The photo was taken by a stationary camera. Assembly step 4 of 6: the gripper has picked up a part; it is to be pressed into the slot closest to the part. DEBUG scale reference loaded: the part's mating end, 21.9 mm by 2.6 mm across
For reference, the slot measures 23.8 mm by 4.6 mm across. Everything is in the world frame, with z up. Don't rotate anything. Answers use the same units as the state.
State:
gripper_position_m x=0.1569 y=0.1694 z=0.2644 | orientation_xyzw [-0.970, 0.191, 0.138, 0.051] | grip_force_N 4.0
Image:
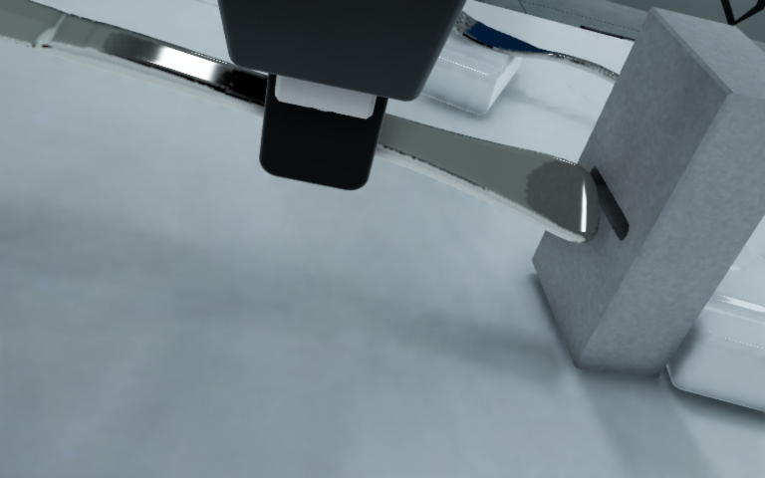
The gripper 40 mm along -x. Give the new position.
x=0.1169 y=0.1694 z=0.2644
